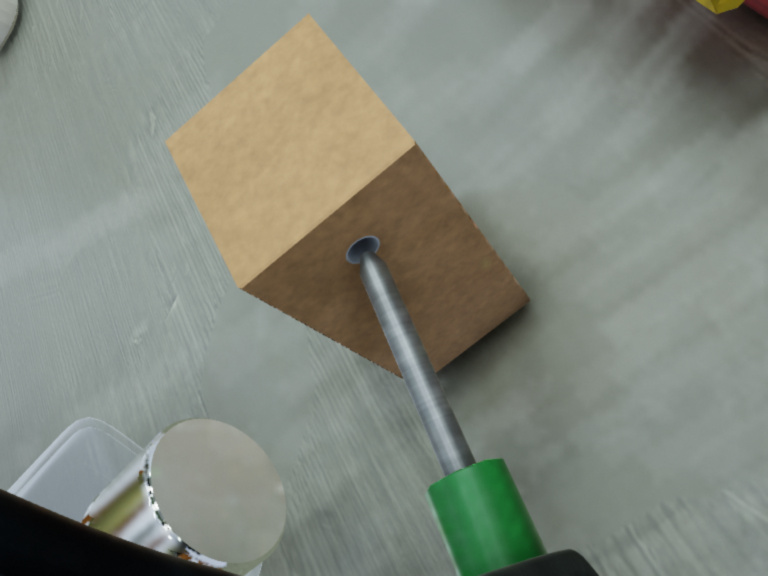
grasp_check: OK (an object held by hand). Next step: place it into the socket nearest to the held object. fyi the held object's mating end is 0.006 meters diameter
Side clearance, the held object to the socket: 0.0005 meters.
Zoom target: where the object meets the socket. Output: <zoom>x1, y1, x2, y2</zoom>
<zoom>290, 190, 450, 350</zoom>
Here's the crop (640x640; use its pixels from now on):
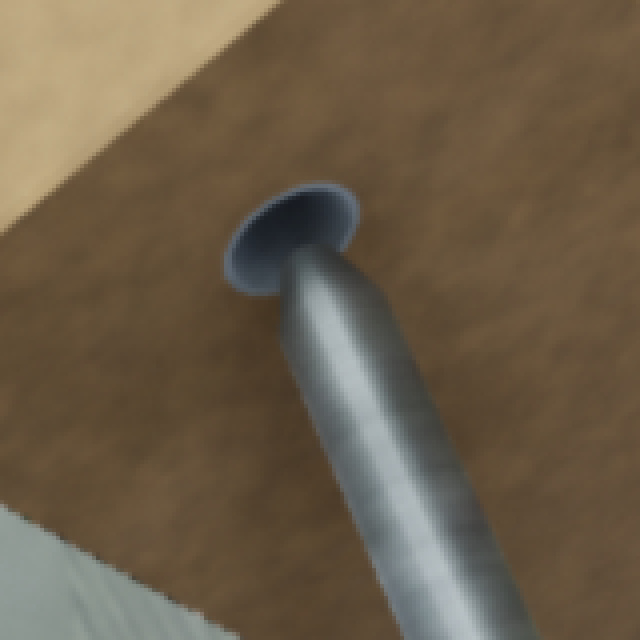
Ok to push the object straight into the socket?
Not yet. Swing the object's tail end 8.9° right and 5.0° closer to the camera, pivoting on its leading end. Then push it straight in.
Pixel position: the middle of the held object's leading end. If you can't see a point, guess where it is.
(305, 256)
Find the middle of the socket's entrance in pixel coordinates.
(292, 240)
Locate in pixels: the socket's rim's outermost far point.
(313, 272)
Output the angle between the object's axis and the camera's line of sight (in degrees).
60.6
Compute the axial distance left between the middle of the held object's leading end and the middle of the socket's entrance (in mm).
1.2
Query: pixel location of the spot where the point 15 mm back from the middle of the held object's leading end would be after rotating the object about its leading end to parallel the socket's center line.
(447, 467)
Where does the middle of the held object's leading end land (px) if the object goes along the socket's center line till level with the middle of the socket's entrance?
(295, 241)
